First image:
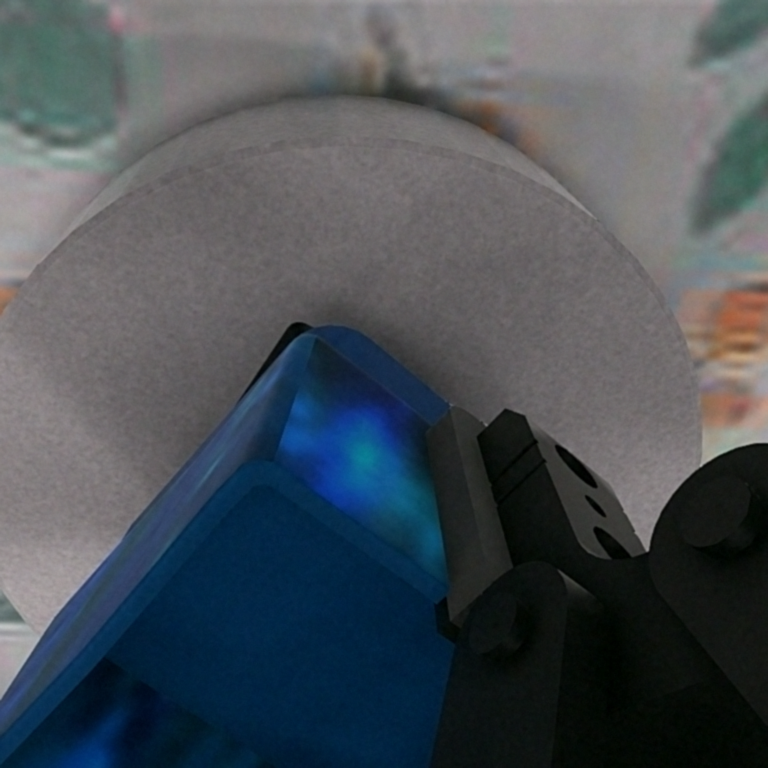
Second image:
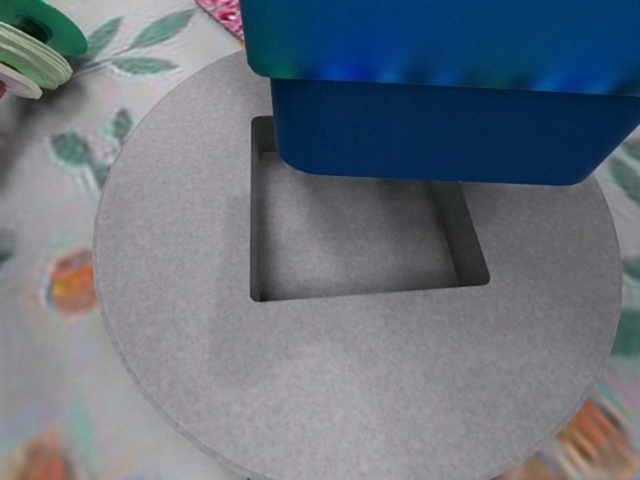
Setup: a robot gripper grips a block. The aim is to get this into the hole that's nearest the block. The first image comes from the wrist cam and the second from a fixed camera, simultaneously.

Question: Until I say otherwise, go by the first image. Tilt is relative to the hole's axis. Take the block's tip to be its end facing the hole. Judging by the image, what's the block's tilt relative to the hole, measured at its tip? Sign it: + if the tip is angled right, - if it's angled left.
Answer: 6.5°
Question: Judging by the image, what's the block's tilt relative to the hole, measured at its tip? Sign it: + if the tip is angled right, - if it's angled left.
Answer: 6.5°
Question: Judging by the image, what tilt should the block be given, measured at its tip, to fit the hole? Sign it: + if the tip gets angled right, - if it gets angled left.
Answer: -6.5°
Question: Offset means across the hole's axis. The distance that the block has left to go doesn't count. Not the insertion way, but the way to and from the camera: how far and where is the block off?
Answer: 13 mm too close to the camera
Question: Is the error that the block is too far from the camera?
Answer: No
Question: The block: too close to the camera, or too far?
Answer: Too close
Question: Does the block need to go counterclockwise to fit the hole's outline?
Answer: Yes
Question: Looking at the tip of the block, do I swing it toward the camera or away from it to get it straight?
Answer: Toward
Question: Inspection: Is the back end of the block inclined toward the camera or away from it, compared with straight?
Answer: The back end is inclined 7.2° toward the camera.
